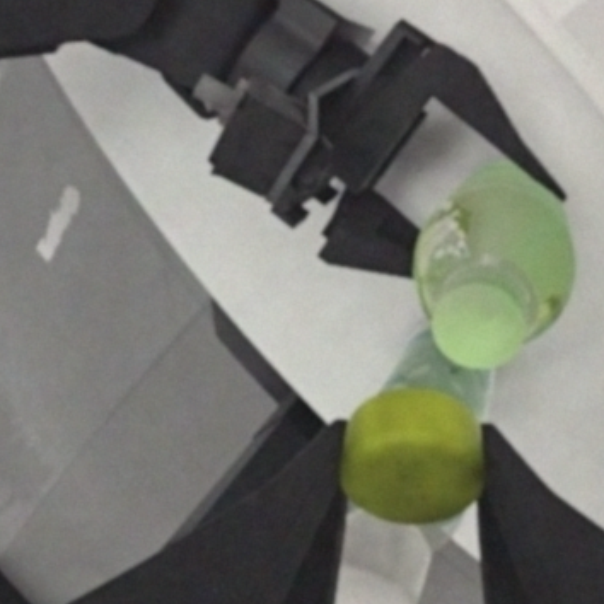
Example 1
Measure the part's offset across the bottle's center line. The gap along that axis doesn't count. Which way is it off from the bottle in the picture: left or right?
Left
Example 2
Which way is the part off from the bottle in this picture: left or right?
left
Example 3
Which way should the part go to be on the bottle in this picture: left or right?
right
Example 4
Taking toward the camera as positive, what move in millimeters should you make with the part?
14.3 mm
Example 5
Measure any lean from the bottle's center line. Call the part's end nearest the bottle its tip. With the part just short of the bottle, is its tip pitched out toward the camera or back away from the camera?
Out toward the camera
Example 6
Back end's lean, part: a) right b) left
a
